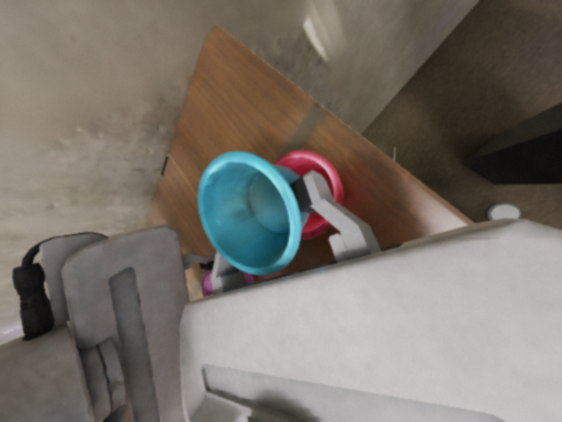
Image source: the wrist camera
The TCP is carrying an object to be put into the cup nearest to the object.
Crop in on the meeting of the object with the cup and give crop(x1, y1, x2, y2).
crop(220, 110, 380, 270)
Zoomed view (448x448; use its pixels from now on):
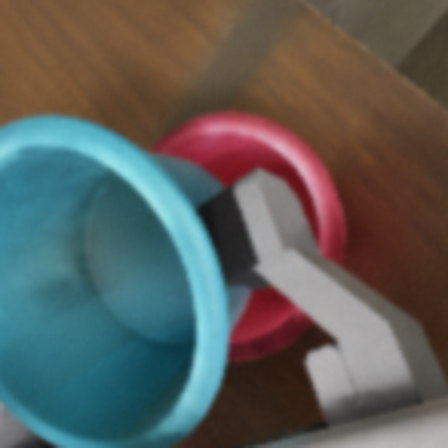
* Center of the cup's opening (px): (213, 240)
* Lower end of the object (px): (163, 255)
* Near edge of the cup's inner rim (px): (319, 227)
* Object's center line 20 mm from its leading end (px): (125, 273)
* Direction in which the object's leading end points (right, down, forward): [0.47, -0.27, 0.84]
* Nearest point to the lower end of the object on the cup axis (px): (202, 241)
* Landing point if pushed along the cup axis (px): (174, 254)
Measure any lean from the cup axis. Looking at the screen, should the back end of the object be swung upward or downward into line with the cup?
upward
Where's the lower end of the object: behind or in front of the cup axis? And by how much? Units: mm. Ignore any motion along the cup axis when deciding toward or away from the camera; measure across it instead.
13.5 mm behind
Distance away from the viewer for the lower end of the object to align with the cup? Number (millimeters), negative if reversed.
-13.5
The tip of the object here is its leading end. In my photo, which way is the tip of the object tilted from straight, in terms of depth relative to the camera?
Away from the camera
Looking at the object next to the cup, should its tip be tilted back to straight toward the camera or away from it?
Its tip should be tilted back toward the camera.
